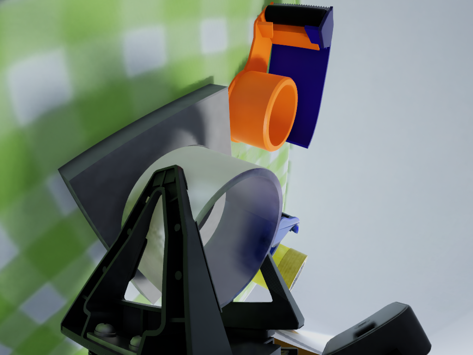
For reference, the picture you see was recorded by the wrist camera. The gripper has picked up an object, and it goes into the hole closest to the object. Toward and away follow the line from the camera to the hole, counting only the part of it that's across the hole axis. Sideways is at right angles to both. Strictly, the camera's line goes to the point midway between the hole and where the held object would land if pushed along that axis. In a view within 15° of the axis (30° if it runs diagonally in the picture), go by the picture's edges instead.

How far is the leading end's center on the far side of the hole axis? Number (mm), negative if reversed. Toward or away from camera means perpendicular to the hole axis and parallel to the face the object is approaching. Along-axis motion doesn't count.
-28.8

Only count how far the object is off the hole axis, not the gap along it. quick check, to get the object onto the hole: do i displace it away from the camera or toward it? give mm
away from the camera, 28.8 mm

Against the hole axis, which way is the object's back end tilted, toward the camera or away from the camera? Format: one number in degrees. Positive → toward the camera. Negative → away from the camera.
8

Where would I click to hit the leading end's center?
(183, 214)

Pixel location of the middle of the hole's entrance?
(184, 201)

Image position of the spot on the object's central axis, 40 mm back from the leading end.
(234, 245)

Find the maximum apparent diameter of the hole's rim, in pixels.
117 px

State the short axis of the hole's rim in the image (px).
69 px

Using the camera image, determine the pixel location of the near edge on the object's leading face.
(132, 186)

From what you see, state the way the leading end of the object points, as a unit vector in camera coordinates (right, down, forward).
[-0.77, -0.30, 0.57]

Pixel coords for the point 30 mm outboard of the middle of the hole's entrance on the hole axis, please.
(216, 218)

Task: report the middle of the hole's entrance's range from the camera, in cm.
18.7 cm

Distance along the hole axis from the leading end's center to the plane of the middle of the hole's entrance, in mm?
24.0 mm

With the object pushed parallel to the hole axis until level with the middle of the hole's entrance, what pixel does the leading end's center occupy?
(157, 199)

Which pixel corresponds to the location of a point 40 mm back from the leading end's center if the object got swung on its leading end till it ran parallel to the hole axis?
(239, 245)

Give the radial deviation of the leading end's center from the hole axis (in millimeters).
29.9 mm
